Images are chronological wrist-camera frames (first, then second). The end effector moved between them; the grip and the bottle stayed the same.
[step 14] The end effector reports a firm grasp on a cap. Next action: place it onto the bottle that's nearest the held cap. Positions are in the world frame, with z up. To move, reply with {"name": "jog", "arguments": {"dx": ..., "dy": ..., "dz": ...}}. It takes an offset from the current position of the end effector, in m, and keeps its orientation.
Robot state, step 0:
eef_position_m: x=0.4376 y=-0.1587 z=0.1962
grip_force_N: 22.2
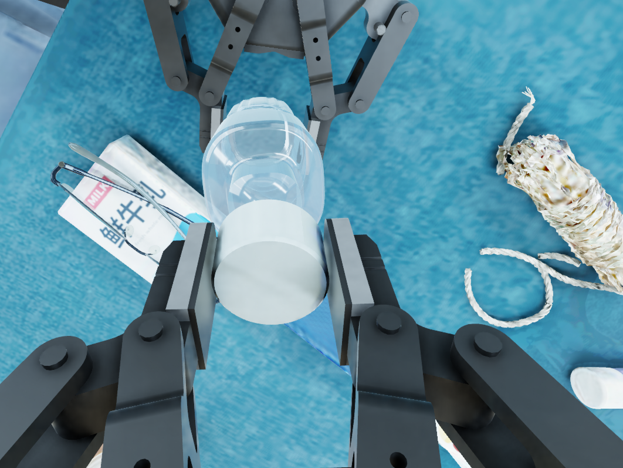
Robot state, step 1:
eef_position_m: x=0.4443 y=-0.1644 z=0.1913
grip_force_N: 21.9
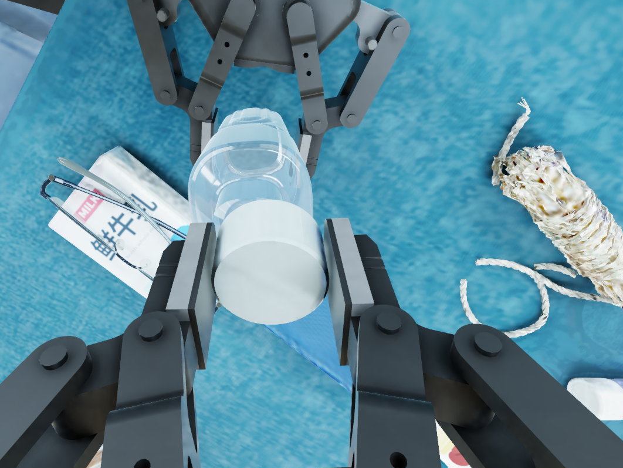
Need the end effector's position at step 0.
x=0.4376 y=-0.1587 z=0.1962
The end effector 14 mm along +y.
{"name": "jog", "arguments": {"dx": 0.0000, "dy": 0.0140, "dz": 0.0000}}
